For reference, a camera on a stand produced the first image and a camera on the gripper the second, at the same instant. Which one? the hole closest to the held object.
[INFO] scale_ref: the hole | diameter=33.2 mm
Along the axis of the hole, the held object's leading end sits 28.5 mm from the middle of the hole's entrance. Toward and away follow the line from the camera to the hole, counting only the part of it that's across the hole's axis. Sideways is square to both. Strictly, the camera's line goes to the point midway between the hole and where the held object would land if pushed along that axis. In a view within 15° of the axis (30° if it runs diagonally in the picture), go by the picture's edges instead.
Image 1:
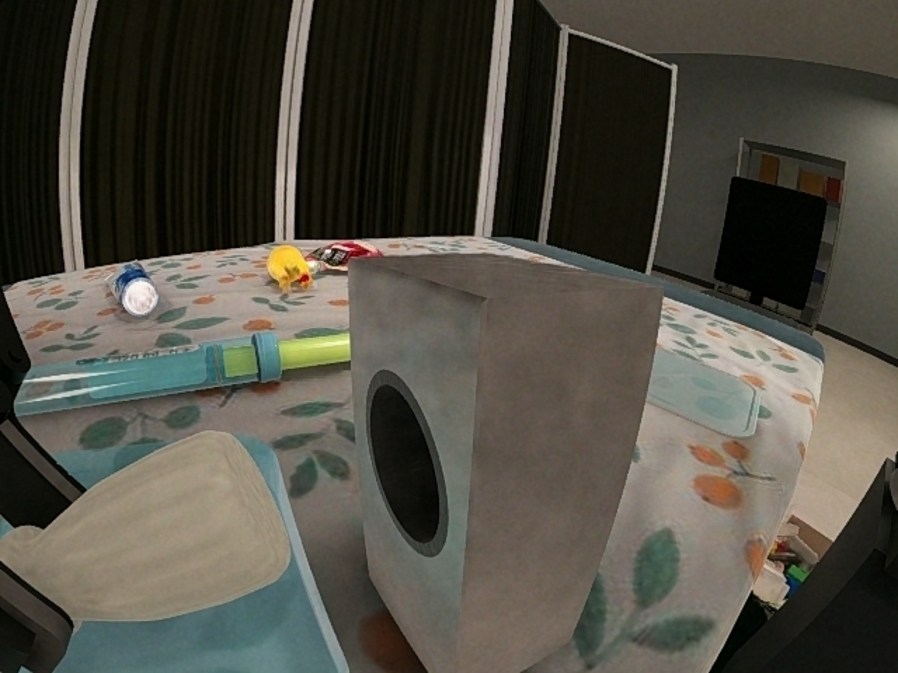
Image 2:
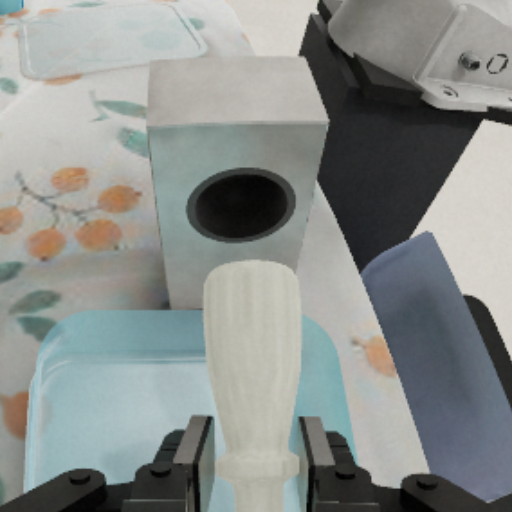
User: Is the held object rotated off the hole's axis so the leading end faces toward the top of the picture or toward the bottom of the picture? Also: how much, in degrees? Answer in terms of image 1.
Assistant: up, 12.0 degrees
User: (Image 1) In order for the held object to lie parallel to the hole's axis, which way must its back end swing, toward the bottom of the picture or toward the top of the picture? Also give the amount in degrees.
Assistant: up, 12.0 degrees
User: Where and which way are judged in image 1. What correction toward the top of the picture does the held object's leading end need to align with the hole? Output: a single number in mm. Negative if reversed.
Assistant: 0.3
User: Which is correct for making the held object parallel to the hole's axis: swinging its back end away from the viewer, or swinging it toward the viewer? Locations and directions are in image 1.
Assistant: toward
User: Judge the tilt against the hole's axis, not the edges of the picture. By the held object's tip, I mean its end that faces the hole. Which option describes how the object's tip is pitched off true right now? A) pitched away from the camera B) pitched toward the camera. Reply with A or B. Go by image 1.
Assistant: B
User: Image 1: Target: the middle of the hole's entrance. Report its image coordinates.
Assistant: (399, 465)
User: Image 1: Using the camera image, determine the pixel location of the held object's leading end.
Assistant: (258, 498)
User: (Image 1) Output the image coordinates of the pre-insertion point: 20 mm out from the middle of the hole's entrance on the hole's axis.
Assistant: (302, 488)
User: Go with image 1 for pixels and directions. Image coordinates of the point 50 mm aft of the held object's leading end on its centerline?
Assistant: (70, 572)
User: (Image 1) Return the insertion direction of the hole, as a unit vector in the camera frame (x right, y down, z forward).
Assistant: [0.86, -0.11, 0.49]
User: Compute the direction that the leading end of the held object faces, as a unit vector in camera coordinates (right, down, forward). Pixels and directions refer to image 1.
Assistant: [0.86, -0.38, 0.33]
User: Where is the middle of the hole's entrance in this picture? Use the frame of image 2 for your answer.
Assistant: (241, 208)
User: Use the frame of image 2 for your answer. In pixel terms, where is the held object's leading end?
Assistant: (250, 273)
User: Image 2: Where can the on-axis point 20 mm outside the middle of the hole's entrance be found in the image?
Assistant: (247, 251)
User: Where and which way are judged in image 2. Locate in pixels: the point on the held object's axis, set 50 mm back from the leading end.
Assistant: (256, 430)
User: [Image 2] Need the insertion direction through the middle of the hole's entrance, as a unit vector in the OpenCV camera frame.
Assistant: [-0.14, -0.87, 0.46]
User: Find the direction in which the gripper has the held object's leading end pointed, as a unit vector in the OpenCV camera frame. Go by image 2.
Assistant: [-0.04, -0.98, 0.18]
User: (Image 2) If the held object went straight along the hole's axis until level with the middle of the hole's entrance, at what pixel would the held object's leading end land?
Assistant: (241, 208)
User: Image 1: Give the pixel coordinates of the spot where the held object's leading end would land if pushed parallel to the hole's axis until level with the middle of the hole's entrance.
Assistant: (399, 467)
